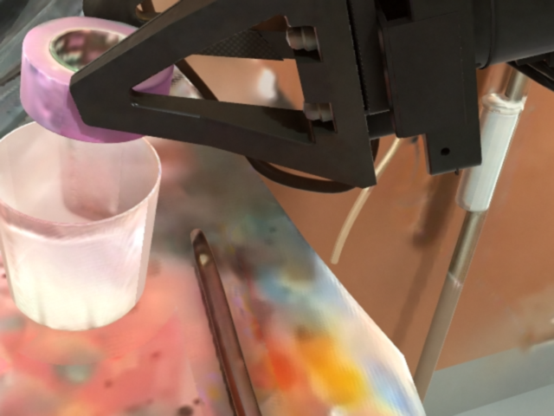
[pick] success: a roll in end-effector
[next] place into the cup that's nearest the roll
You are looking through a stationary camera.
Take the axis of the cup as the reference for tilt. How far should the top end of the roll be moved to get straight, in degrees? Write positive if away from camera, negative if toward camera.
-2°
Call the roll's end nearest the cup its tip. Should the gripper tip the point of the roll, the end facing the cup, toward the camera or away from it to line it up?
Away from it
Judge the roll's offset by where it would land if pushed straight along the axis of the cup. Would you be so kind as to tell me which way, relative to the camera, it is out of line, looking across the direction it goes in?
Toward the camera
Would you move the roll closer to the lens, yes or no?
No
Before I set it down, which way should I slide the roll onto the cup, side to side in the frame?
Left
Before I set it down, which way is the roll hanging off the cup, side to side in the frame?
Right
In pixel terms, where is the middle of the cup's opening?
(74, 166)
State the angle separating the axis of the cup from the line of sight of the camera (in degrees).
51
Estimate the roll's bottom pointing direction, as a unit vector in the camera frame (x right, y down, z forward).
[-0.23, 0.77, 0.60]
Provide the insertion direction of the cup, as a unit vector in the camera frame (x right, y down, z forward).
[-0.14, 0.74, 0.66]
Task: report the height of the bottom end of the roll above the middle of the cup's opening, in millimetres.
26
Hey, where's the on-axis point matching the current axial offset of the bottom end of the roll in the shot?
(73, 97)
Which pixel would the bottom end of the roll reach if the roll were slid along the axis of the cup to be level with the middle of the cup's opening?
(95, 170)
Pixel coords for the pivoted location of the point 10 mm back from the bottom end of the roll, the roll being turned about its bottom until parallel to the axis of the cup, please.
(94, 73)
